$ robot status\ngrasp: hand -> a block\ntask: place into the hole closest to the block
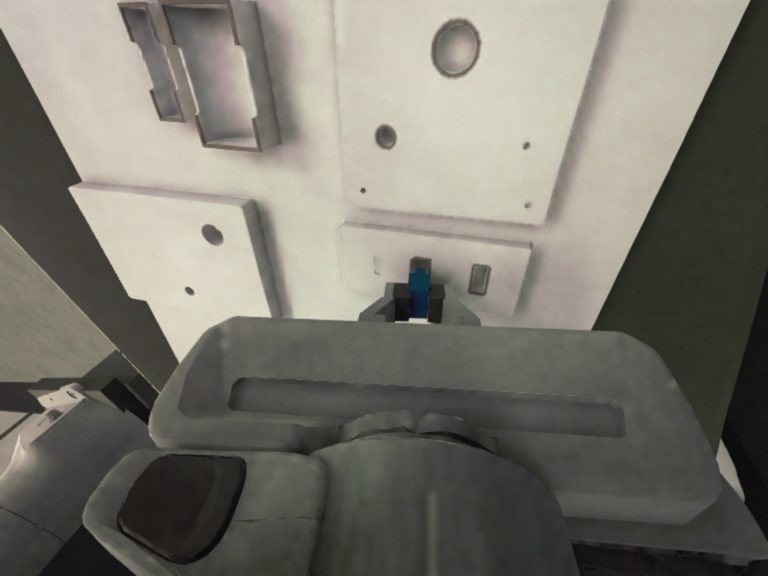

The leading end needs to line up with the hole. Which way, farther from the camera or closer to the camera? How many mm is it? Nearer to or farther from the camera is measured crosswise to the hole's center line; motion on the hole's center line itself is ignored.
closer, 3.2 mm
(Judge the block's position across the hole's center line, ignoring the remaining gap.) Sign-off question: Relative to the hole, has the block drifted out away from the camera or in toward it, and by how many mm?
Out away from the camera, 3.2 mm
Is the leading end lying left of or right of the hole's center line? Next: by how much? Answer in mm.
right, 1.2 mm
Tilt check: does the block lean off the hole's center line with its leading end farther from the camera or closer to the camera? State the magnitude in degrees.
farther, 2 degrees
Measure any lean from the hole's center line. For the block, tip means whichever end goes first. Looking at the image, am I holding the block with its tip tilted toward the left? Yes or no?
Yes
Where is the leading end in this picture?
(419, 279)
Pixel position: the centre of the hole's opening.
(419, 271)
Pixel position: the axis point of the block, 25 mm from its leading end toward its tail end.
(418, 303)
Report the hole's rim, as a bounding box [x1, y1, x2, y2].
[410, 258, 429, 285]
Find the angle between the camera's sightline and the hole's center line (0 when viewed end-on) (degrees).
35 degrees
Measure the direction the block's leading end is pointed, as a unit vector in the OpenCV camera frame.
[0.10, -0.59, 0.80]
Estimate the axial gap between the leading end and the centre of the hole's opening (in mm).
3.5 mm
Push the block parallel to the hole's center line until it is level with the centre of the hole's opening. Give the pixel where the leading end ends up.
(420, 276)
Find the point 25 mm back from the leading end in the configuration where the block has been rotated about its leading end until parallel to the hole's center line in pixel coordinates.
(411, 302)
